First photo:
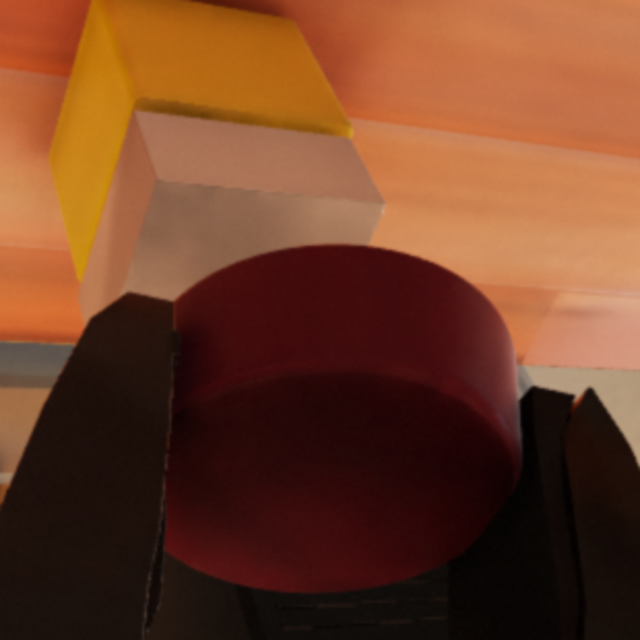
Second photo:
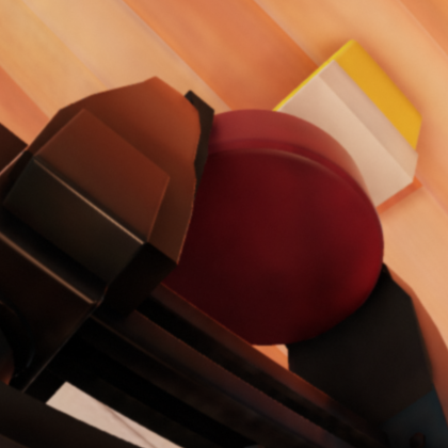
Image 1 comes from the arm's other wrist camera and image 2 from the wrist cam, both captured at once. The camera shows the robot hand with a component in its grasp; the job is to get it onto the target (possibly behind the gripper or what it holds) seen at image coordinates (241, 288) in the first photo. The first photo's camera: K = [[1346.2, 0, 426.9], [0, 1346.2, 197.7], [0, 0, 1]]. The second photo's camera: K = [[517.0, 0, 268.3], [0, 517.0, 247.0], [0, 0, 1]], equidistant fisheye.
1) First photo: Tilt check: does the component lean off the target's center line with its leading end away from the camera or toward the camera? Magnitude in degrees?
toward, 1°
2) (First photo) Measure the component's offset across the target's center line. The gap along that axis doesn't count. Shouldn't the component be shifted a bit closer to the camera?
No
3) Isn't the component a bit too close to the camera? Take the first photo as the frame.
Yes
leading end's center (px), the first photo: (330, 367)
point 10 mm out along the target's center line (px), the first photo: (262, 344)
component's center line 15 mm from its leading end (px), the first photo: (333, 481)
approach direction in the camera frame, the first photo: [-0.34, -0.59, 0.73]
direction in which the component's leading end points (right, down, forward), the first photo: [-0.07, -0.69, 0.72]
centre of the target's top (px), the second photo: (316, 169)
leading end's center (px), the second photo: (256, 210)
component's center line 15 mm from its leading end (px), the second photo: (249, 260)
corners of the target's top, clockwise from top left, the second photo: (225, 158), (317, 73), (414, 182), (314, 250)
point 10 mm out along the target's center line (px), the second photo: (302, 190)
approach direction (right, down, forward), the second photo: [0.33, -0.54, 0.78]
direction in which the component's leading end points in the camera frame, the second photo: [0.05, -0.58, 0.81]
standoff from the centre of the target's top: 19.0 mm
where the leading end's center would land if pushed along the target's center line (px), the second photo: (287, 168)
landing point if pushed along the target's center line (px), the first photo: (283, 260)
